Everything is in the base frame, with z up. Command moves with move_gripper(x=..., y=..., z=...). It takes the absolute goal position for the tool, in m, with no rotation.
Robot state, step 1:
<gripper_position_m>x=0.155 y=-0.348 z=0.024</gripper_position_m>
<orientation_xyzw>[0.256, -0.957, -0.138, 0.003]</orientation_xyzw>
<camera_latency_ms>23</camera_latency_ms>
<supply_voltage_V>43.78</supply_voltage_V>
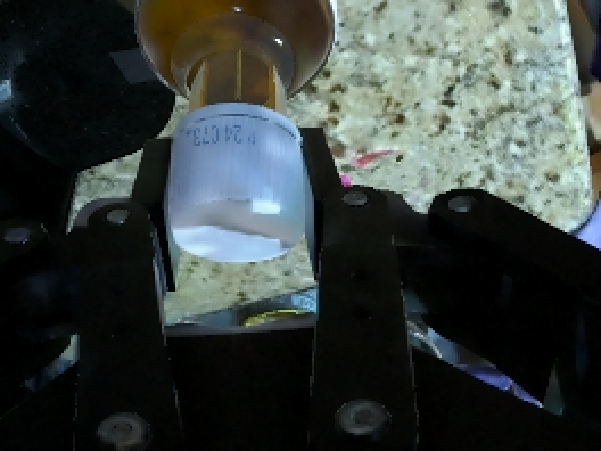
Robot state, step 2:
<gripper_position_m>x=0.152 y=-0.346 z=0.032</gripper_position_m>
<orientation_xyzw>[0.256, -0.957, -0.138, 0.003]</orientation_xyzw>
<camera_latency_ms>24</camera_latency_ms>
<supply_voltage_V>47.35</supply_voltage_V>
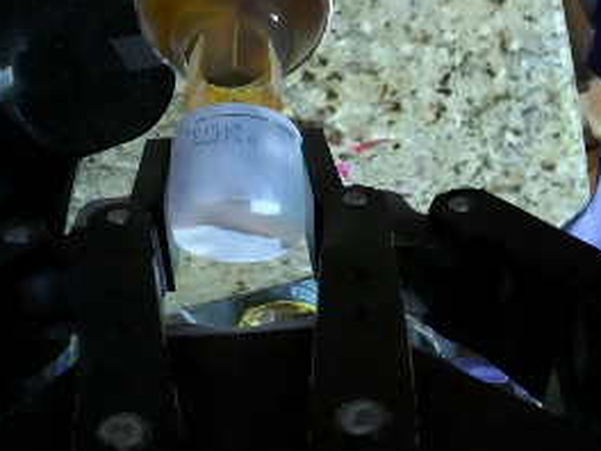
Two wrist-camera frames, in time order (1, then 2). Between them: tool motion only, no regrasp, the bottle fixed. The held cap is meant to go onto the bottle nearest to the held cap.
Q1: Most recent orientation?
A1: [0.256, -0.957, -0.138, 0.003]
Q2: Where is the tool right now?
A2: x=0.152 y=-0.346 z=0.032
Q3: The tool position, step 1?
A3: x=0.155 y=-0.348 z=0.024
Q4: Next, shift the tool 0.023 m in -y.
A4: move_gripper(x=0.152, y=-0.369, z=0.032)
